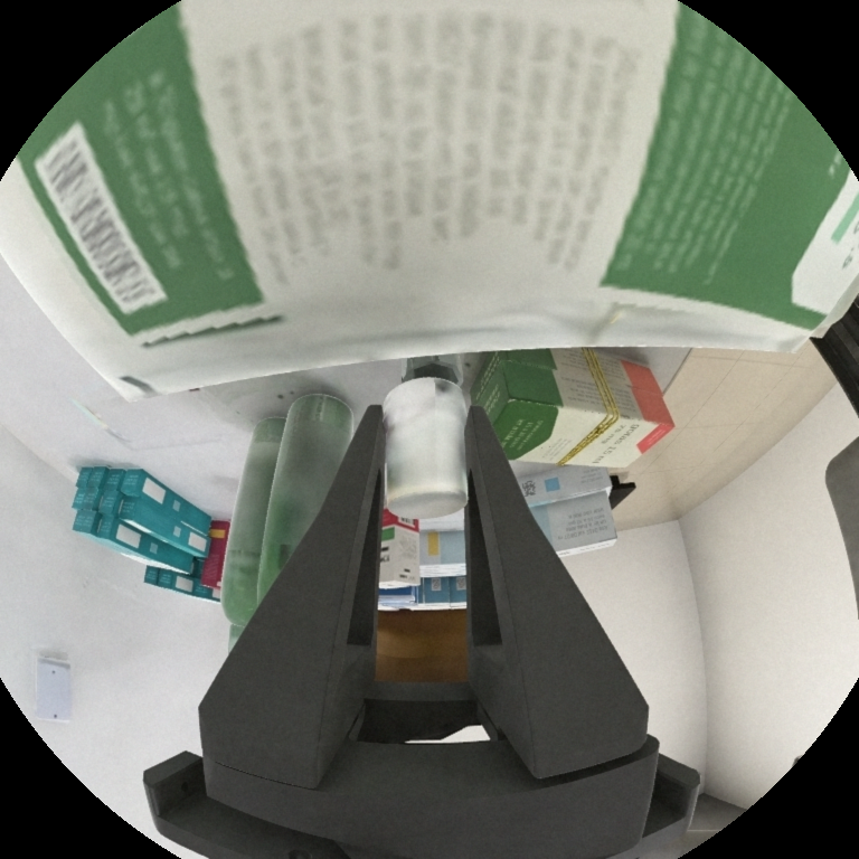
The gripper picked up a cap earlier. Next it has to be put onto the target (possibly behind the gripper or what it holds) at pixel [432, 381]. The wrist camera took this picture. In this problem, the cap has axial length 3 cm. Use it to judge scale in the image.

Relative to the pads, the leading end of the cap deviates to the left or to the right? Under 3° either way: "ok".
ok
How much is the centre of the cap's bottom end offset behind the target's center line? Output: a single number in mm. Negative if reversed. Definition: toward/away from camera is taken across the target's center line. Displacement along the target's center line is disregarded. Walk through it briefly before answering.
Leading end at [423, 402], target at [432, 381]
Gap along the axis ≈ 7.1 mm
Pushed straight on, it lands at [423, 382]
Its miss has a component of 0.4 px away from the viewer
Scale that way ≈ 2.36 px/mm
Offset = 0.4 / 2.36 = 0.2 mm
=> 0.2
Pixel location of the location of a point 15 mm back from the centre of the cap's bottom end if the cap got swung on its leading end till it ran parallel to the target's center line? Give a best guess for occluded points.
[424, 451]
